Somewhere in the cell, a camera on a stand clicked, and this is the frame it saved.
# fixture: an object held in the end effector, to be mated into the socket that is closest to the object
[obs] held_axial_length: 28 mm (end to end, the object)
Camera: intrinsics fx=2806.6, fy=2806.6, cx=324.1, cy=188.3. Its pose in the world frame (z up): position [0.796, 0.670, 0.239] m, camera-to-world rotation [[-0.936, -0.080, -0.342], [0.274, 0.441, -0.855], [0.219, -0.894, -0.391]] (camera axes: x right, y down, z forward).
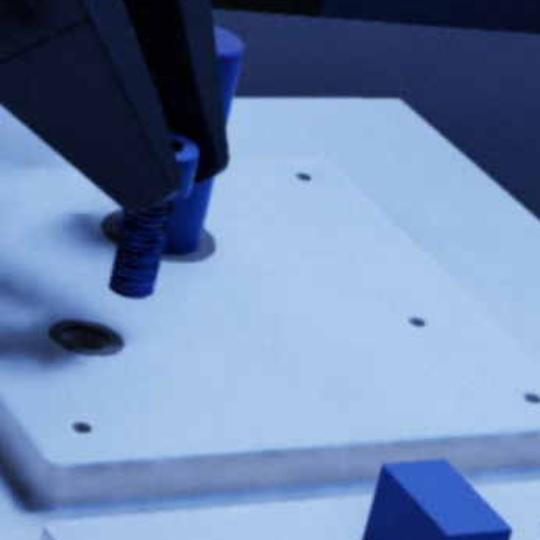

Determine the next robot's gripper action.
Shift the object 5.8 mm to the left and 4.8 mm toward the viewer. Then guide it straight in.
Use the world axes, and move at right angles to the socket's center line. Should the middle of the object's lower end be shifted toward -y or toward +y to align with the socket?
+y
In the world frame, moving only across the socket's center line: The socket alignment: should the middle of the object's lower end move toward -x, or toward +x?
+x
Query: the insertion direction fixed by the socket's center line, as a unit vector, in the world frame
[0.00, 0.00, -1.00]
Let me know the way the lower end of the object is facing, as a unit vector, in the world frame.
[0.01, 0.00, -1.00]
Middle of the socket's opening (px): (86, 337)
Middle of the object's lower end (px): (130, 289)
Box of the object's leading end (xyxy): [108, 278, 153, 300]
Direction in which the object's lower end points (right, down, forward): [-0.23, 0.89, 0.39]
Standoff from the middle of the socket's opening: 8.6 mm
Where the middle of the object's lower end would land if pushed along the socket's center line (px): (121, 332)
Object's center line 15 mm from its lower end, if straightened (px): (147, 213)
